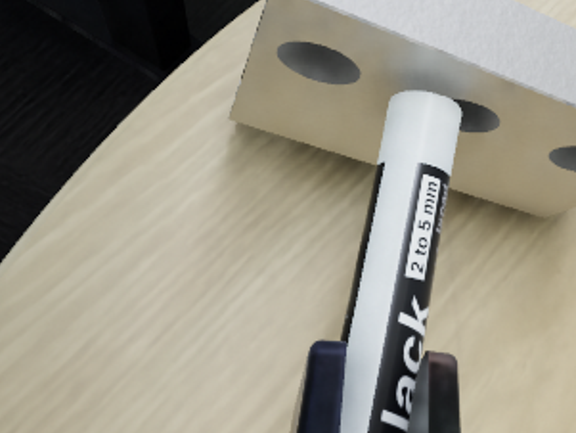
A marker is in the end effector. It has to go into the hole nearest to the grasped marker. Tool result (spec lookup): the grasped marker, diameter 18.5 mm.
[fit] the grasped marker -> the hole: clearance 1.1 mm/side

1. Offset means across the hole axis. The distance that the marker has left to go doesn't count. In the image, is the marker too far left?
Yes
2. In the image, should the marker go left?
No
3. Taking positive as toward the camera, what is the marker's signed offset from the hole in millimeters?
+9.5 mm
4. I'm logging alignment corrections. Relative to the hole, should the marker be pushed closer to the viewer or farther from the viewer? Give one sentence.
It should be pushed farther from the viewer.
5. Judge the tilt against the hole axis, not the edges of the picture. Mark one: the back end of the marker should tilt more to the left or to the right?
left
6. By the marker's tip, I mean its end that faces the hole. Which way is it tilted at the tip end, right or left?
left
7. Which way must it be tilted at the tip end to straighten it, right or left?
right
